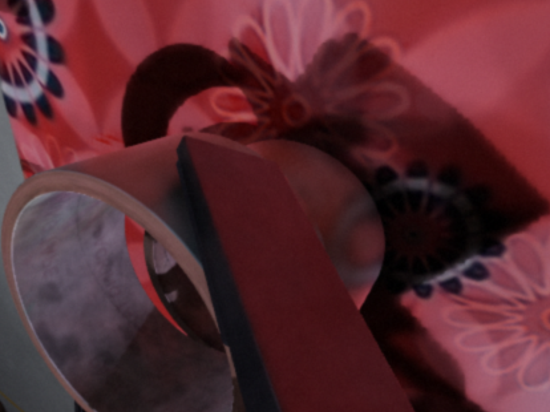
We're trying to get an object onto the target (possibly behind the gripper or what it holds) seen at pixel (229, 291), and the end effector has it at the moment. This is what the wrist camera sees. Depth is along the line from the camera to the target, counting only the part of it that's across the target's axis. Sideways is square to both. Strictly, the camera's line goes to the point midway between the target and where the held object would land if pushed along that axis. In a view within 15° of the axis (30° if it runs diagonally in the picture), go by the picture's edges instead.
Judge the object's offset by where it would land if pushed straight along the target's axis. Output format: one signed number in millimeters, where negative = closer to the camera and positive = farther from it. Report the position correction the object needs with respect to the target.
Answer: 12.9

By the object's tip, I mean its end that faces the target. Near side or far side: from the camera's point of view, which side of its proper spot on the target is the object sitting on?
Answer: Near side

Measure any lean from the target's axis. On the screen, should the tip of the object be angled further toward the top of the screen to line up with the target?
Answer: Yes

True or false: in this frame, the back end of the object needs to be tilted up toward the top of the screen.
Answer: False

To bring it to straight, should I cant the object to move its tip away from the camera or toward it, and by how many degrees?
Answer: Tip toward the camera, 6°

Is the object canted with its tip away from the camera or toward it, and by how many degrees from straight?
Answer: Tip away from the camera, 6°

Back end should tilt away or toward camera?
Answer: away

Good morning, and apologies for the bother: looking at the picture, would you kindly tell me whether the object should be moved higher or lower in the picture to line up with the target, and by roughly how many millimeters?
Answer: Lower, by 13.5 mm

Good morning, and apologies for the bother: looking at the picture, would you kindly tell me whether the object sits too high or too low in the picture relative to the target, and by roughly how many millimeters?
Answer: Too high, by 13.5 mm

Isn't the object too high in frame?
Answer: Yes
